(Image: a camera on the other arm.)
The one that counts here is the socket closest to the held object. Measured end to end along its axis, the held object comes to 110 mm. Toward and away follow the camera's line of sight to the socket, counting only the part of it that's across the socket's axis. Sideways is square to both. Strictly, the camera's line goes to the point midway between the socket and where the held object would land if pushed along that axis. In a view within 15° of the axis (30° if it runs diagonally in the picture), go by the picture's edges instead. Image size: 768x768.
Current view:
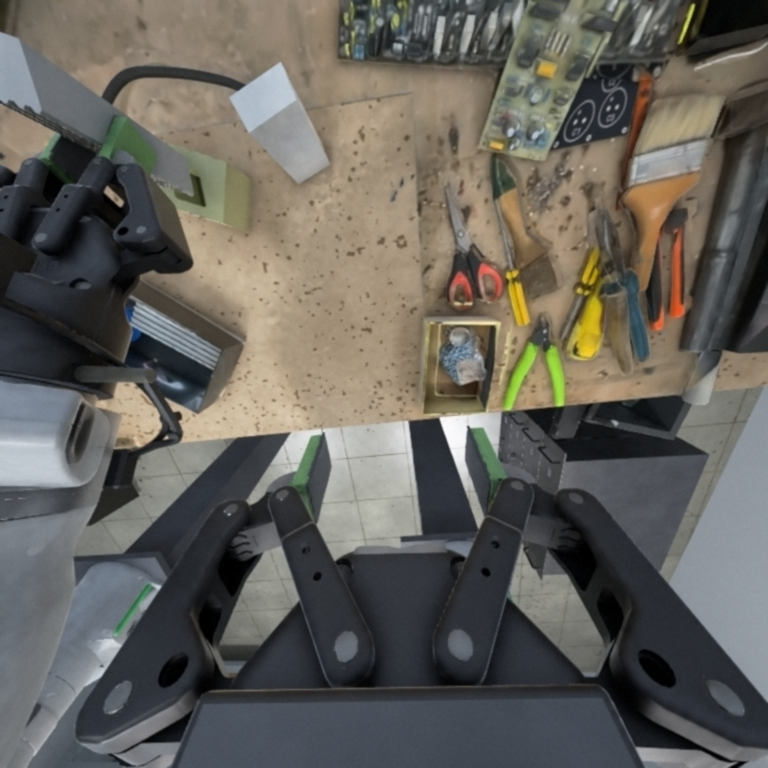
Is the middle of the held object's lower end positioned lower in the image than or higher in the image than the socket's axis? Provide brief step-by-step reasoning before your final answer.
Leading end at [173, 172], socket at [186, 184]
Gap along the axis ≈ 19.5 mm
Pushed straight in, it lands at [189, 180]
Its miss has a component of 5.2 px up in the image
Scale that way ≈ 1.19 px/mm
Offset = 5.2 / 1.19 = 4.4 mm
=> Higher
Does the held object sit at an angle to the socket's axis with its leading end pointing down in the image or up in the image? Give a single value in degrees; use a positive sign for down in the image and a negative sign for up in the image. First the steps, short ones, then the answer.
Leading end at [173, 172]
50 mm back along its center line: [119, 139]
If it were straight, that would be at [119, 146]
The difference has a component of 6.0 px up in the image
At about 1.67 px/mm, that's 6.0 / 1.67 = 3.6 mm
Its tail end leans asin(3.6 / 50) = 4° that way, so its leading end points down in the image
=> 4
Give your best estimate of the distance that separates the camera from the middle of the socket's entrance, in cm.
36.6 cm
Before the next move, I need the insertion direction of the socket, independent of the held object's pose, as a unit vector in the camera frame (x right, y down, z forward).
[0.02, -0.36, 0.93]
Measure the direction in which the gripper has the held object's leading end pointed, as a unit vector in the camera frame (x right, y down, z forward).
[0.01, -0.30, 0.96]
